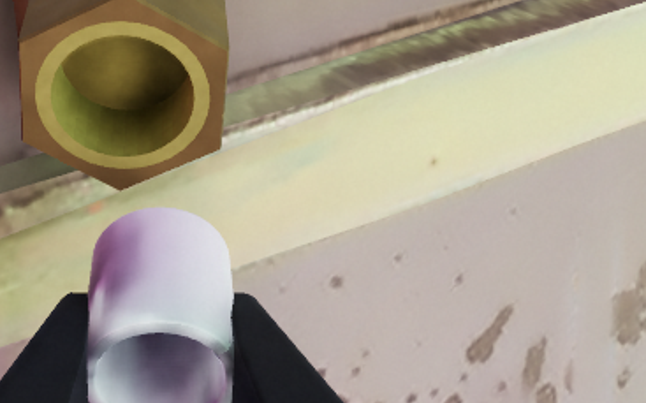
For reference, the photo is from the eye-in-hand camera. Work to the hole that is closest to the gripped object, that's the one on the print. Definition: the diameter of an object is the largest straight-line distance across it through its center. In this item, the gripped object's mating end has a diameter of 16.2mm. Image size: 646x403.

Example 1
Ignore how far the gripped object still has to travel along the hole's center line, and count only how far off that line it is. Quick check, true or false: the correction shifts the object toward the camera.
True

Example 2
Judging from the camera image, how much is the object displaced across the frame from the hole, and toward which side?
5.4 mm toward the right

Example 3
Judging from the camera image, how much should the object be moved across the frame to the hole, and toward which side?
5.4 mm toward the left
